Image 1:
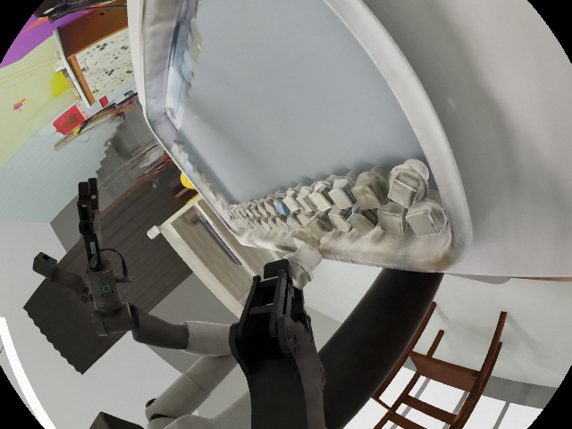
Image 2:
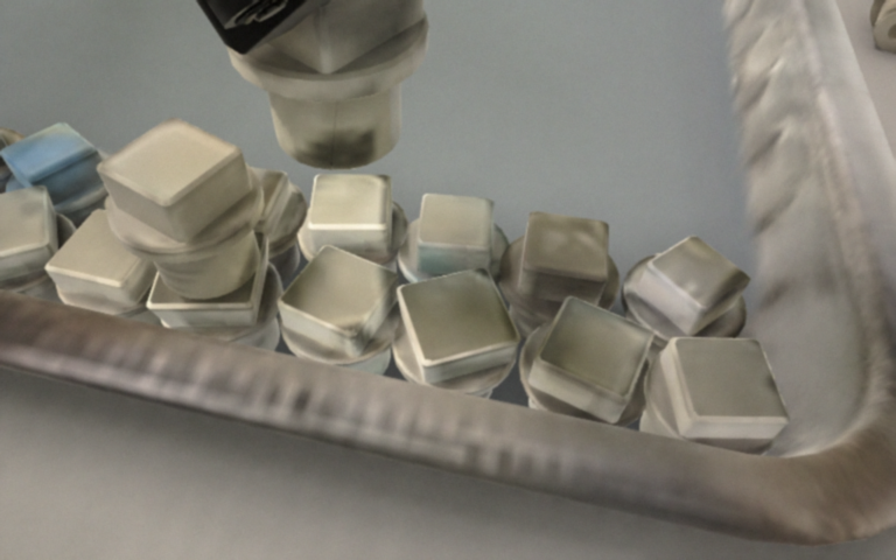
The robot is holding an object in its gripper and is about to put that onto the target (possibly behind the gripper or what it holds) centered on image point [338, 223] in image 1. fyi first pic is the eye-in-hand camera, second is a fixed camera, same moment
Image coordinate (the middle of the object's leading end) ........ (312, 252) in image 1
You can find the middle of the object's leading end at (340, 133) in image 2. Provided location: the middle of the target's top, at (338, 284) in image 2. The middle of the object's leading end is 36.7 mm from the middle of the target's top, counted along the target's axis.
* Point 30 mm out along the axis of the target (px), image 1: (316, 247)
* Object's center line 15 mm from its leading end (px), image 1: (300, 265)
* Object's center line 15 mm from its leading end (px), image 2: (330, 47)
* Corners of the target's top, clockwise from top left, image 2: (324, 239), (399, 269), (353, 333), (273, 298)
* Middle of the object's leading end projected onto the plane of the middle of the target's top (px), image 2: (357, 280)
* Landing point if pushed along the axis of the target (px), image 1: (339, 222)
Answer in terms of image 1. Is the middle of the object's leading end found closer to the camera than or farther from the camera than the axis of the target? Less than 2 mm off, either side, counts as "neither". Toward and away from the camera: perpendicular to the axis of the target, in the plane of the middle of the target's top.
Closer
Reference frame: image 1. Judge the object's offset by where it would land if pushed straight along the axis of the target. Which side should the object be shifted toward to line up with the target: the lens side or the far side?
the far side
